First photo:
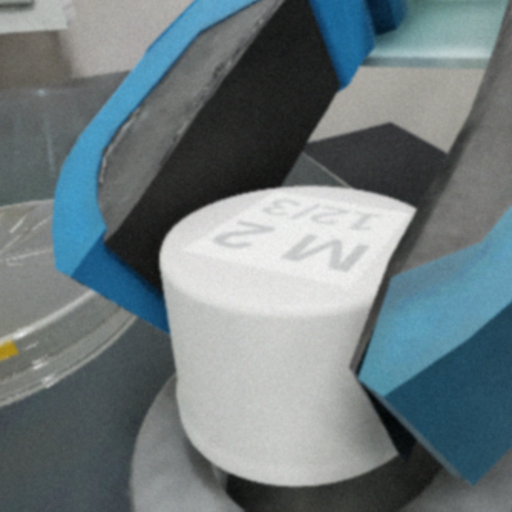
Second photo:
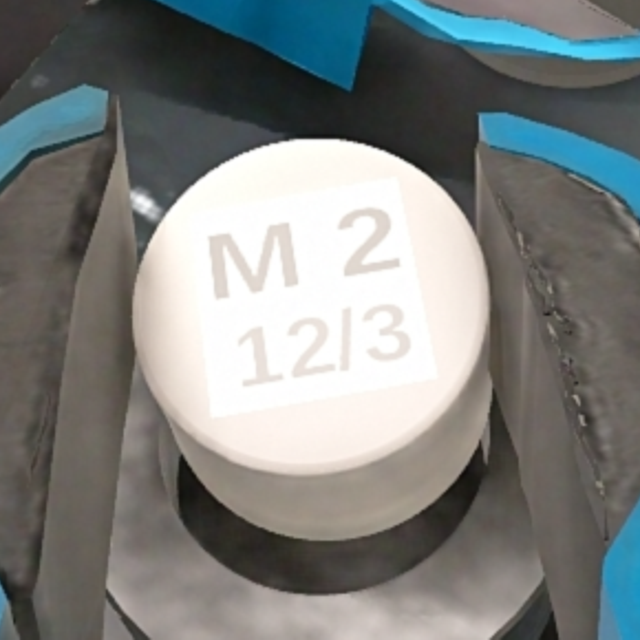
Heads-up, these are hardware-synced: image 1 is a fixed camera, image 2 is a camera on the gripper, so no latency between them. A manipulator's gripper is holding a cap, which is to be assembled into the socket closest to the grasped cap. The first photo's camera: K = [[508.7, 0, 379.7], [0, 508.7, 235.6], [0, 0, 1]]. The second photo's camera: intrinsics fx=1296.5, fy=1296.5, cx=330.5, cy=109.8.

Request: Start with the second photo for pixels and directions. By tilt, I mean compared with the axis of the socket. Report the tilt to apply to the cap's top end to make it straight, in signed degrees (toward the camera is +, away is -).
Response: -7°

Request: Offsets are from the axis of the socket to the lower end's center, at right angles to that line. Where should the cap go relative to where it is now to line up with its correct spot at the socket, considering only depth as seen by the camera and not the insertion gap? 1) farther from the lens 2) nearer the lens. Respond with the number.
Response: 2

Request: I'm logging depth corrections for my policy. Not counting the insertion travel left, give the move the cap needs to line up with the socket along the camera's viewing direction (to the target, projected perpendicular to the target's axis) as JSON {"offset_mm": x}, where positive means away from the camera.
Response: {"offset_mm": -3}

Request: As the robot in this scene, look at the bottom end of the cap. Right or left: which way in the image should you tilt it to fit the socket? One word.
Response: left

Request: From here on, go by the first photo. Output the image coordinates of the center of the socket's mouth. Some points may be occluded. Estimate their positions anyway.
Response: [333, 409]

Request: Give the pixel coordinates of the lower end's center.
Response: [311, 377]

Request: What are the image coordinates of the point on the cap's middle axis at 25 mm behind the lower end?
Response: [306, 243]

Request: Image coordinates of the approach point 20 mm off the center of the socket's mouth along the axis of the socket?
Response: [322, 324]

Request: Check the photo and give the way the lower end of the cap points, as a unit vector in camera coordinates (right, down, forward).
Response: [-0.03, 0.90, 0.43]

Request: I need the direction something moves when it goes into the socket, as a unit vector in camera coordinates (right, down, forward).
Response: [0.04, 0.86, 0.52]

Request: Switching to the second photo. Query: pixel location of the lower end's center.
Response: [328, 372]

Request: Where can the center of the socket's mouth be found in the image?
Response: [323, 426]

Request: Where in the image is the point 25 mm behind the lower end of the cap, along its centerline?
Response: [310, 299]

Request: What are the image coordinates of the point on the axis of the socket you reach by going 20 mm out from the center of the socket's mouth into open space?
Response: [311, 358]

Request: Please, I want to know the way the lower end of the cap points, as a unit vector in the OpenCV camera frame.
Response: [0.08, 0.50, 0.86]

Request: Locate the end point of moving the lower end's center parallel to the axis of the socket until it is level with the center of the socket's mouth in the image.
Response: [333, 405]

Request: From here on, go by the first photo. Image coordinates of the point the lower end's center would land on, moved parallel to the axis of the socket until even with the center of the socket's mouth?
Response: [318, 418]

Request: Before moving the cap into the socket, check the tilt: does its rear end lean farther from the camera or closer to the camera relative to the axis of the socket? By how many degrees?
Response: farther, 4°

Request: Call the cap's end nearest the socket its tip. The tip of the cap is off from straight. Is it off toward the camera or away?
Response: toward

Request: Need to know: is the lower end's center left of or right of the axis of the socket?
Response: left

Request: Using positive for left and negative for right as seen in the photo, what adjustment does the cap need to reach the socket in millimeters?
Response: -3 mm
